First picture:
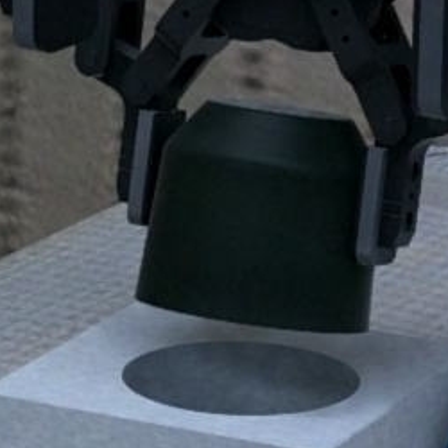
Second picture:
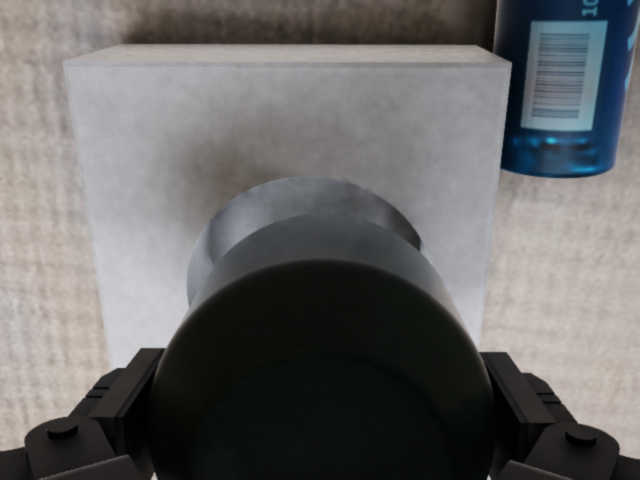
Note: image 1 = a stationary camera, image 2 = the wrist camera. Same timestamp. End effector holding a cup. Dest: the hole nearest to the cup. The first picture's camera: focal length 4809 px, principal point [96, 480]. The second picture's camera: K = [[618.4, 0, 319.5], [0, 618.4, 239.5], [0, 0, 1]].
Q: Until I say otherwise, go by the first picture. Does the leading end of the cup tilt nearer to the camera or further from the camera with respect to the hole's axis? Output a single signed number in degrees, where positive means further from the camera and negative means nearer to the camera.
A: -11
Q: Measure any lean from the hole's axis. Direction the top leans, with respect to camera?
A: Away from the camera.
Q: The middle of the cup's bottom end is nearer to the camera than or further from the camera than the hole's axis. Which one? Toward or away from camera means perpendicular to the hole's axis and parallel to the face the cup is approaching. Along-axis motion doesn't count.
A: Nearer
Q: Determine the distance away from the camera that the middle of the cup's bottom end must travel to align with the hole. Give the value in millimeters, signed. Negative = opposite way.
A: 5.9
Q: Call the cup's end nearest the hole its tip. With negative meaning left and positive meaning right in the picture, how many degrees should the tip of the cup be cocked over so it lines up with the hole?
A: 6°
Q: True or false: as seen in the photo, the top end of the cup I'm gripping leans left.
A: False
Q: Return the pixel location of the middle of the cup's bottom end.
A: [251, 313]
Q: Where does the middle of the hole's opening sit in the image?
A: [240, 377]
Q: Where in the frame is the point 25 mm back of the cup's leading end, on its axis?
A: [262, 236]
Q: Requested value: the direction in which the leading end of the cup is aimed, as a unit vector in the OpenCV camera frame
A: [-0.14, 0.98, 0.14]
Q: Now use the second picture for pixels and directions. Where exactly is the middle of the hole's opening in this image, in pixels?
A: [309, 295]
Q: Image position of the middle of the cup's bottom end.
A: [323, 348]
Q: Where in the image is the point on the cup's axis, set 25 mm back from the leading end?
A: [322, 384]
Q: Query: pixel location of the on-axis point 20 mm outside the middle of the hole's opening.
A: [306, 328]
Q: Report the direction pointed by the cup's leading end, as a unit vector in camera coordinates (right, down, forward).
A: [0.01, -0.17, 0.99]
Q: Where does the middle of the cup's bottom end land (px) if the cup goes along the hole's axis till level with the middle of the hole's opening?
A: [325, 307]
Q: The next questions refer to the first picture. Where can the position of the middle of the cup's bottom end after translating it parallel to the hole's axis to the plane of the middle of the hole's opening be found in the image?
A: [249, 383]
